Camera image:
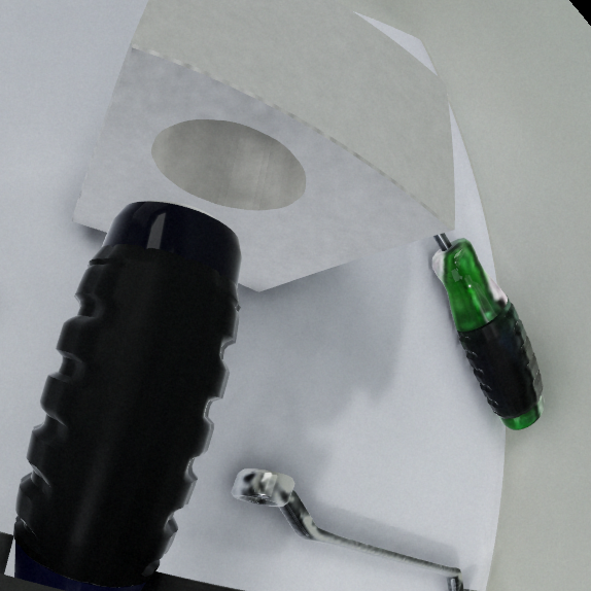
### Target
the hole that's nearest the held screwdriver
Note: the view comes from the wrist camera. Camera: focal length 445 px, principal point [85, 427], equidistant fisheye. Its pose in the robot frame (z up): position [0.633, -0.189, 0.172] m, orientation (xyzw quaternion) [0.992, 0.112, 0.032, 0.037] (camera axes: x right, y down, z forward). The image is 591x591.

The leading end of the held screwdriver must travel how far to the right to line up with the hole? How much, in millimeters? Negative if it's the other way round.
7
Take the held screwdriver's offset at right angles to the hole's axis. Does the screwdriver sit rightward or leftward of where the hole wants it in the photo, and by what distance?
Leftward, 7 mm
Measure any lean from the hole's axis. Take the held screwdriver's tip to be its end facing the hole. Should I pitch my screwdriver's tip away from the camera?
Yes.
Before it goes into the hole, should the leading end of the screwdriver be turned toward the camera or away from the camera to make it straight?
away
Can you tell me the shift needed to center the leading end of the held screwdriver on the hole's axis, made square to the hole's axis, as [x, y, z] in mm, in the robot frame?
[9.2, -0.6, -9.7]
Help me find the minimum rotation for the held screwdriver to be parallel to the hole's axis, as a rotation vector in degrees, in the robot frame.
[-5, 0, -1]
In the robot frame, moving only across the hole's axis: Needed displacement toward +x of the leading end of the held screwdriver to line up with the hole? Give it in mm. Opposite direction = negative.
9
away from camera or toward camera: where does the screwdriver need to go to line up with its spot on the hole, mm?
away from camera, 11 mm
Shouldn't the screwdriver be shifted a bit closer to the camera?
No
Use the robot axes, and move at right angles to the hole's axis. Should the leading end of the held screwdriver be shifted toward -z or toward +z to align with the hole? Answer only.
-z
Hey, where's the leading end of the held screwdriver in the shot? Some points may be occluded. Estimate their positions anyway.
[183, 216]
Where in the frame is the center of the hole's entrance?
[228, 169]
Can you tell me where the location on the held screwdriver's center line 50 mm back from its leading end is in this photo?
[116, 446]
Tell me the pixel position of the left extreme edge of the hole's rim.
[151, 150]
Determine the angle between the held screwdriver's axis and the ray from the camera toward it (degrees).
69°
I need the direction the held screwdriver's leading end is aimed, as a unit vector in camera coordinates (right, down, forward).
[0.28, -0.95, -0.15]
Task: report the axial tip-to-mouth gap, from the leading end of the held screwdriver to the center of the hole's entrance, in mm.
22 mm
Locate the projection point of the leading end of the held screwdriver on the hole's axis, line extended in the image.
[209, 245]
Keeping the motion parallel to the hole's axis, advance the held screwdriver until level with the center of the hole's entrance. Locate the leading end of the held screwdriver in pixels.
[204, 136]
